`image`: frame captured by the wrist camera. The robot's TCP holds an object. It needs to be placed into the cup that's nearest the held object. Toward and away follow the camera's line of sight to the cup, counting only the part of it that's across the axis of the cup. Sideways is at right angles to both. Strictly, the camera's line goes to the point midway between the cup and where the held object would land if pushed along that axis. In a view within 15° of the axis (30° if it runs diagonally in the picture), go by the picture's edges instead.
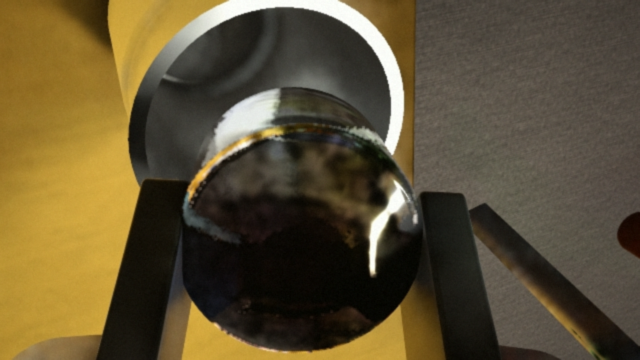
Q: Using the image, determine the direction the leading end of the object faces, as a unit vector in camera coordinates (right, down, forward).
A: [-0.09, -0.35, 0.93]
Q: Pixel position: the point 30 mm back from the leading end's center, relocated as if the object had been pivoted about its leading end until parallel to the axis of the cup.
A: [354, 280]
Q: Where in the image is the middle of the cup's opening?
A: [275, 132]
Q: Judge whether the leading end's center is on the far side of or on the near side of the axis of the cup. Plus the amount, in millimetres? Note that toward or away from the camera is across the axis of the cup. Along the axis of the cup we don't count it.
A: far side, 4.4 mm
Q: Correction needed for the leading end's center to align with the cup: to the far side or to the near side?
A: near side
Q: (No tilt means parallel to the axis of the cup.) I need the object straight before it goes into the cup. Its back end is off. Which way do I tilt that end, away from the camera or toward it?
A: Away from the camera.
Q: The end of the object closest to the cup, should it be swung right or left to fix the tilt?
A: It should be swung left.
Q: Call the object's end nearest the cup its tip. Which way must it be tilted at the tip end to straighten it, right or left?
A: left
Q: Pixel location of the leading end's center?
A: [292, 182]
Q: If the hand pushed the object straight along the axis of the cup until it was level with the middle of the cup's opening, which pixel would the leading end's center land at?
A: [274, 153]
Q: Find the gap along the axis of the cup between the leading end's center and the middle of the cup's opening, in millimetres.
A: 11.8 mm
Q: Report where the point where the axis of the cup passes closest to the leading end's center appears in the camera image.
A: [293, 159]
